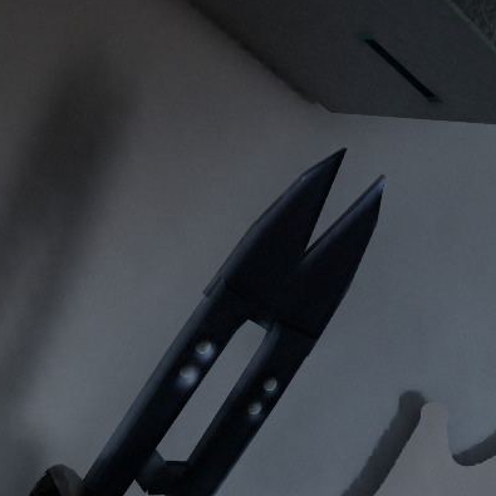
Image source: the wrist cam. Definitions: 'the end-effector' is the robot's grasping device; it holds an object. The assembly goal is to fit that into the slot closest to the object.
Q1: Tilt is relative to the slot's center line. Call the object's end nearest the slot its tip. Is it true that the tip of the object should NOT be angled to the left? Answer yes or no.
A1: no
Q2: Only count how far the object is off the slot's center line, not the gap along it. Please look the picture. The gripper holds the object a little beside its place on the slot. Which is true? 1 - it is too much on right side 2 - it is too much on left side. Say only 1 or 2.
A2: 1
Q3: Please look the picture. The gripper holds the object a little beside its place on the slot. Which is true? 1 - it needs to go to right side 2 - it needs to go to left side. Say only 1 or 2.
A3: 2
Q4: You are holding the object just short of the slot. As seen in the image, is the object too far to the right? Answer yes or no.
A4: Yes
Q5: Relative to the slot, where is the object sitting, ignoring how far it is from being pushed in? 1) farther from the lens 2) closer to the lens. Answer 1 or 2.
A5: 2
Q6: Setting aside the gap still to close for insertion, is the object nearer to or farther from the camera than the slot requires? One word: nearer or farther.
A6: nearer
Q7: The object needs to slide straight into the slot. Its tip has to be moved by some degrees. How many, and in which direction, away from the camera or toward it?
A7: 12 degrees, away from the camera.
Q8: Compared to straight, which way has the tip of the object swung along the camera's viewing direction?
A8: Toward the camera
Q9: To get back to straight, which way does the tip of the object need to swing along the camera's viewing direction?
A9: Away from the camera
